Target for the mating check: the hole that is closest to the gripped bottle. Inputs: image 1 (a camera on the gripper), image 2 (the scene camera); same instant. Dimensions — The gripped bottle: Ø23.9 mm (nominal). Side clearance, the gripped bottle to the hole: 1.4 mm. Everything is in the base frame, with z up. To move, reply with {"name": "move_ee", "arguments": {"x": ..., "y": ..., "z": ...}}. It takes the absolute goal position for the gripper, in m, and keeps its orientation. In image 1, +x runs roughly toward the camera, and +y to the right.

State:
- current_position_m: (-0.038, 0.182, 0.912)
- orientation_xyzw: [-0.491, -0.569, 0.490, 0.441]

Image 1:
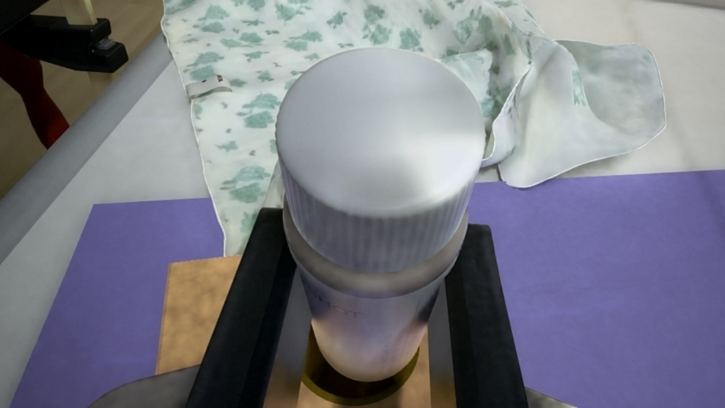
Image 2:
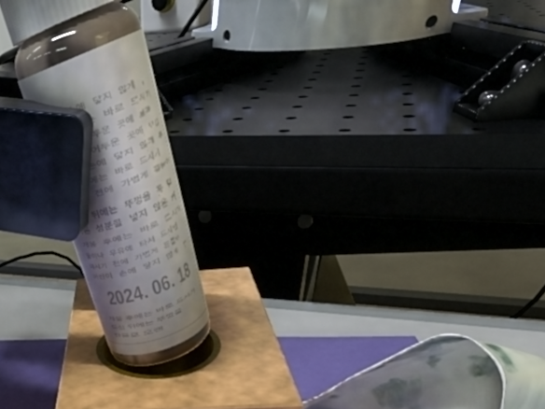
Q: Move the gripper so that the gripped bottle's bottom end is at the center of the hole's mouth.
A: {"name": "move_ee", "arguments": {"x": -0.036, "y": 0.179, "z": 0.909}}
